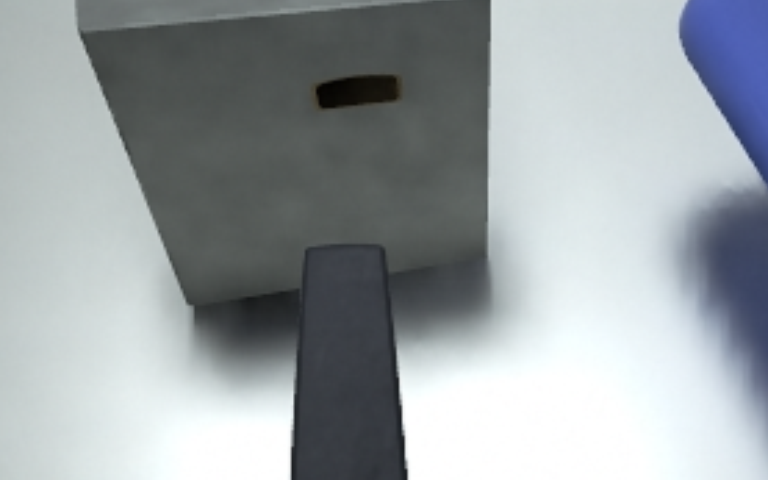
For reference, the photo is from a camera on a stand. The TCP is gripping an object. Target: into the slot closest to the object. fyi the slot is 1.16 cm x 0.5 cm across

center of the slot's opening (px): [357, 91]
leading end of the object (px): [345, 247]
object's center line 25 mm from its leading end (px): [348, 426]
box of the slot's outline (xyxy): [316, 75, 398, 108]
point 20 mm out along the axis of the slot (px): [384, 187]
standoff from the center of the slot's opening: 33 mm
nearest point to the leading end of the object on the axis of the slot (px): [403, 257]
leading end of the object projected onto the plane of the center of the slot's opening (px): [305, 76]
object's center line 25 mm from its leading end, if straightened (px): [385, 414]
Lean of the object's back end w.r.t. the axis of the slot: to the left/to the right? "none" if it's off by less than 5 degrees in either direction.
left
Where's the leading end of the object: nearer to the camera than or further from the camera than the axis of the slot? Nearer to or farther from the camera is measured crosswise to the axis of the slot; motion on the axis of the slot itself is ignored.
nearer
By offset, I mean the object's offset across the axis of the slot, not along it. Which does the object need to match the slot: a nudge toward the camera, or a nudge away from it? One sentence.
It needs a nudge away from the camera.
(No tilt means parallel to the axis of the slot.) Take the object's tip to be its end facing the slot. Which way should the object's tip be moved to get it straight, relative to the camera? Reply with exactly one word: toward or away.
away
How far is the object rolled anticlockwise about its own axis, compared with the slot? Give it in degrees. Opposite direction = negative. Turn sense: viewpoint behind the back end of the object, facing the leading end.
-1
